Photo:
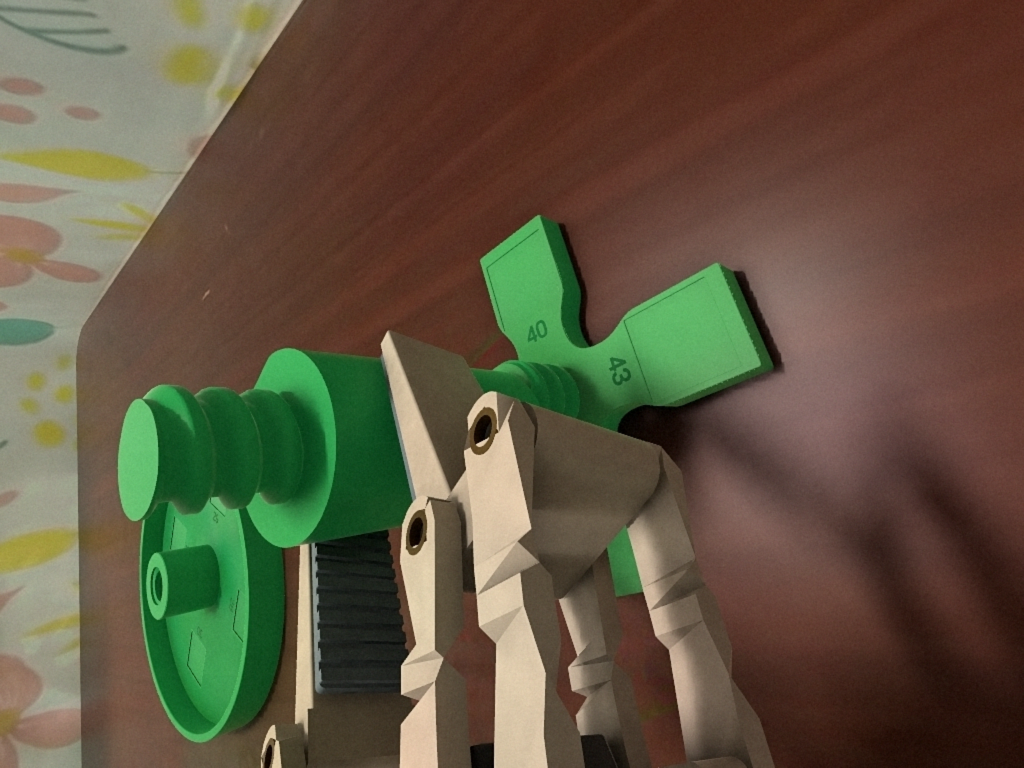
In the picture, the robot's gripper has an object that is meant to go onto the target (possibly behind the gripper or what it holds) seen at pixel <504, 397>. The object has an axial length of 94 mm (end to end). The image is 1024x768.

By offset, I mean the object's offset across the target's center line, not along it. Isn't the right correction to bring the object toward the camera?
Yes
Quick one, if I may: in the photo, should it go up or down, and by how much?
Up, 13 mm
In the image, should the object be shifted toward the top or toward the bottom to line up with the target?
Toward the top
